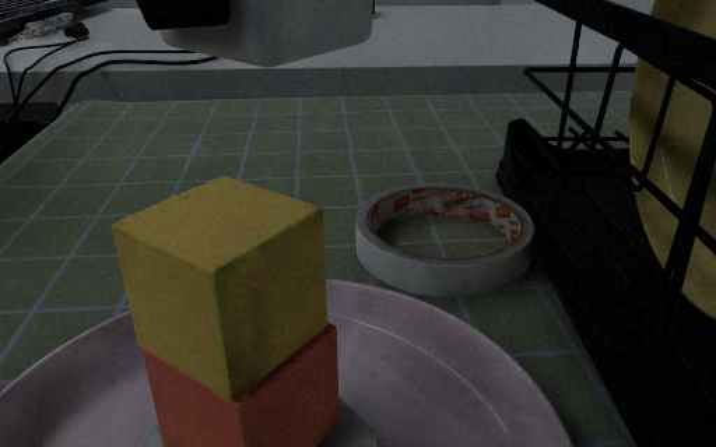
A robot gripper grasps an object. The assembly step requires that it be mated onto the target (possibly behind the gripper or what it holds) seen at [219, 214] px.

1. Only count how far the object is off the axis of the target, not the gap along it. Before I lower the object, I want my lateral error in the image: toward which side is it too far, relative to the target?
The right.
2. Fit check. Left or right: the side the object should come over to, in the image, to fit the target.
Left
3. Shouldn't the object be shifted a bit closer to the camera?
Yes
